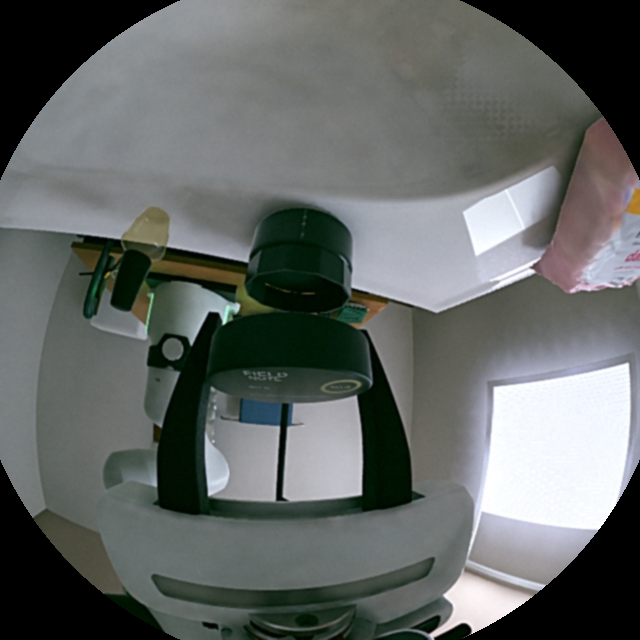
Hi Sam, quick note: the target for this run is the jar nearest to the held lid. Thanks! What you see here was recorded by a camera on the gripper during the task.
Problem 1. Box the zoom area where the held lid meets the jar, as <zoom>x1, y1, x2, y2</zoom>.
<zoom>180, 130, 550, 500</zoom>
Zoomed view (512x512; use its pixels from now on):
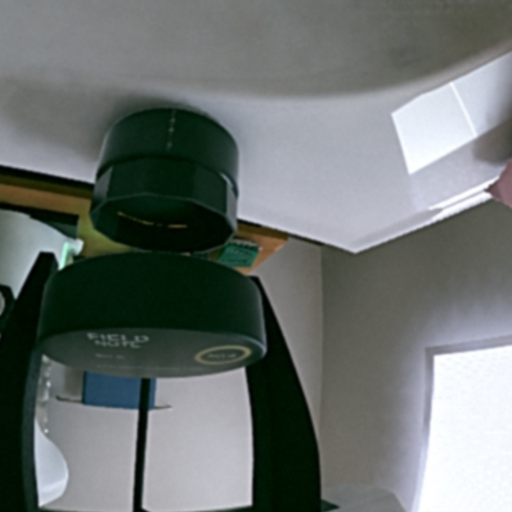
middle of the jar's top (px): (161, 230)
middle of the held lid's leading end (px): (152, 304)
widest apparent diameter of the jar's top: 145 px
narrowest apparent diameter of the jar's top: 58 px
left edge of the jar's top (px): (89, 222)
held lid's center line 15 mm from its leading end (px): (151, 347)
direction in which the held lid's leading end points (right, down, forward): [-0.03, -0.88, 0.48]

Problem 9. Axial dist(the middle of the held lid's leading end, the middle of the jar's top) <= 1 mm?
no
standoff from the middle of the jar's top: 38 mm
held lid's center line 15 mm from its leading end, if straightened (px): (147, 348)
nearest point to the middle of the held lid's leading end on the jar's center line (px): (152, 315)
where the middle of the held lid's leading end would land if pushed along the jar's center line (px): (163, 204)

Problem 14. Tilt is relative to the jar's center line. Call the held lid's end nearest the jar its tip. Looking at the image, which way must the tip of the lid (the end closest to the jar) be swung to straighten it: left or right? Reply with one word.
right

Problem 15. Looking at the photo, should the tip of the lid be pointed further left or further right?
It should be pointed further right.

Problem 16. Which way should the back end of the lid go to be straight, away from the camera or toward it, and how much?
Away from the camera, 12 degrees.

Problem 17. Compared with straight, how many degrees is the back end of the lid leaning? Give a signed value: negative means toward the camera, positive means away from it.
-12°

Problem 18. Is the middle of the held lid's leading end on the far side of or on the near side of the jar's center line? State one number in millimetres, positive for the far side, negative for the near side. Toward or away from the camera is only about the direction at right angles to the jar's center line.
-25

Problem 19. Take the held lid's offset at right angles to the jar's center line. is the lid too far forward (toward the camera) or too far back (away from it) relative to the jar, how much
too far forward, 25 mm
